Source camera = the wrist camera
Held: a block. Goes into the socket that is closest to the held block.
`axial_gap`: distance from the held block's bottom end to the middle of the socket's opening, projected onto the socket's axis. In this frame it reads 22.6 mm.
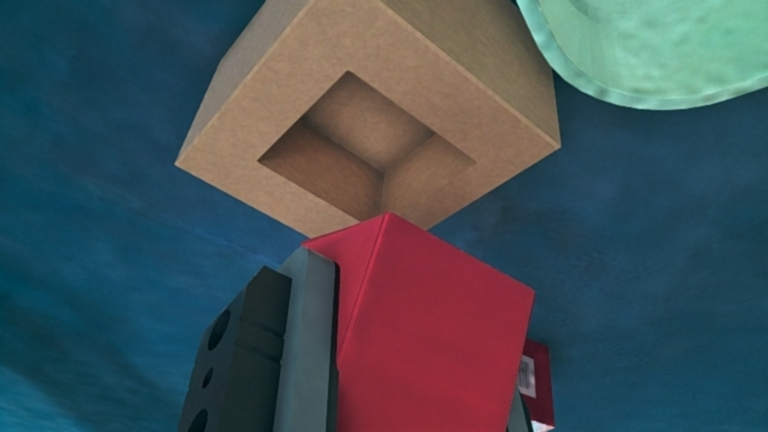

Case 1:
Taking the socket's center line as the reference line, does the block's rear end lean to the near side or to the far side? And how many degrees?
17° to the far side

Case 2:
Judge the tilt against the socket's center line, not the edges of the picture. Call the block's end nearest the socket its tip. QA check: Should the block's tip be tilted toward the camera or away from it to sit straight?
The tip should be tilted 17° away from the camera.

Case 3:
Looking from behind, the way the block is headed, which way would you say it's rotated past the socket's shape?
Counterclockwise.

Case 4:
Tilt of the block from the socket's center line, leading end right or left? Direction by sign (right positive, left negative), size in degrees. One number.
10

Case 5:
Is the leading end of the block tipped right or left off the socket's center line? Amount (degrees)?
10° right

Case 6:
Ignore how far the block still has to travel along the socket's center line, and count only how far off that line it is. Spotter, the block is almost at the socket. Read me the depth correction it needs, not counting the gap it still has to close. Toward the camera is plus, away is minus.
+1.4 mm

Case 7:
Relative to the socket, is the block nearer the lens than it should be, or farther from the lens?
Farther

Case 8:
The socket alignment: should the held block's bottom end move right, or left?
Left

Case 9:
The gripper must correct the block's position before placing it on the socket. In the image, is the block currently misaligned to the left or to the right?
To the right

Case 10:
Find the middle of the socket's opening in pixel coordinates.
(364, 161)

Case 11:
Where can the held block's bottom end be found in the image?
(412, 264)

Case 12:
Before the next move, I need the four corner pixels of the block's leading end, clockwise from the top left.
(301, 240), (388, 209), (537, 291), (428, 302)

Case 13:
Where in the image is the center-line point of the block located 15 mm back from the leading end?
(388, 343)

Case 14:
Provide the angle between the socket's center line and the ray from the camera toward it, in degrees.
46

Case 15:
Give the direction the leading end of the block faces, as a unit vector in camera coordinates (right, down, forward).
[0.29, -0.88, 0.37]

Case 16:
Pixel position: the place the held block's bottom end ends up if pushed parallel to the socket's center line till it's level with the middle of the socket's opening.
(419, 173)

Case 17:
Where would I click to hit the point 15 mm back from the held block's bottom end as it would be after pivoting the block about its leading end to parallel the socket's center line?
(405, 338)
